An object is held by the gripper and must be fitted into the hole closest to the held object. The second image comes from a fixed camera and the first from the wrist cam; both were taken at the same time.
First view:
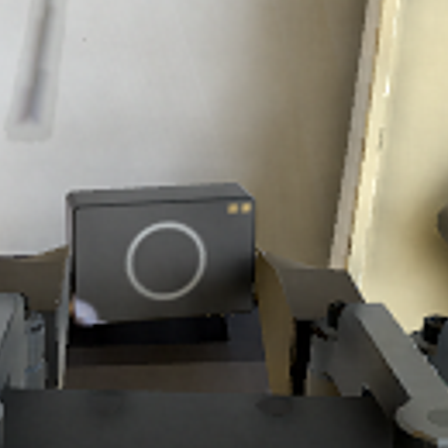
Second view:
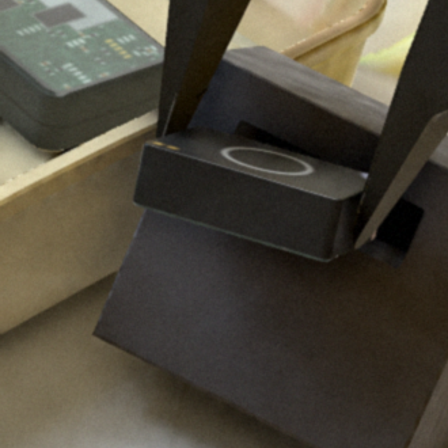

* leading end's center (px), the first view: (159, 310)
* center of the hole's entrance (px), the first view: (135, 331)
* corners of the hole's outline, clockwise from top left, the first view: (45, 321), (225, 315), (230, 342), (42, 348)
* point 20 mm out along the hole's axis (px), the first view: (133, 238)
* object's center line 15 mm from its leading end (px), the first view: (160, 237)
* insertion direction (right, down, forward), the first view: [0.03, 0.96, 0.27]
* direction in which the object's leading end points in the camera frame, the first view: [0.00, 0.98, 0.20]
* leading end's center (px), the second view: (287, 181)
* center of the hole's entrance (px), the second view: (319, 194)
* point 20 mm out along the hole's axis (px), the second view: (282, 205)
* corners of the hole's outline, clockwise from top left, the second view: (240, 118), (425, 209), (398, 270), (214, 178)
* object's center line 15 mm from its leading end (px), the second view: (254, 194)
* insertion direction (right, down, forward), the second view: [0.23, -0.11, 0.97]
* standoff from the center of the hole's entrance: 4.8 mm
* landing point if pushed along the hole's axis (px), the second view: (295, 179)
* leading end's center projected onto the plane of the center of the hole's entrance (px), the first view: (160, 332)
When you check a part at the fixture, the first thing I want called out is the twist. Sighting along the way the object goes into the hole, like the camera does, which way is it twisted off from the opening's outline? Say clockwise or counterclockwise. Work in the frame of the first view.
counterclockwise
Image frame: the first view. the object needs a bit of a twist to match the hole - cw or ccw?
cw
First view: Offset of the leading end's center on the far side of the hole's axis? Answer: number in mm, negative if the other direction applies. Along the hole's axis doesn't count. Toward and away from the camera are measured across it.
-0.5
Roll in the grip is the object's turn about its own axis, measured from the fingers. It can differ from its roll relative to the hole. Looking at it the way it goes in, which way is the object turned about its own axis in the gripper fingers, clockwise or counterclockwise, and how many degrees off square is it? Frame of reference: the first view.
11° counterclockwise
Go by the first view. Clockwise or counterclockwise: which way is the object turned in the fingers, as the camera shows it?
counterclockwise
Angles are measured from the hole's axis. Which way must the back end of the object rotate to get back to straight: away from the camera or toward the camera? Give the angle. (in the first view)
Toward the camera, 4°
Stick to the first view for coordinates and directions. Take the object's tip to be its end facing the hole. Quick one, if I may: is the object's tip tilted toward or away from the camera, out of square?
Toward
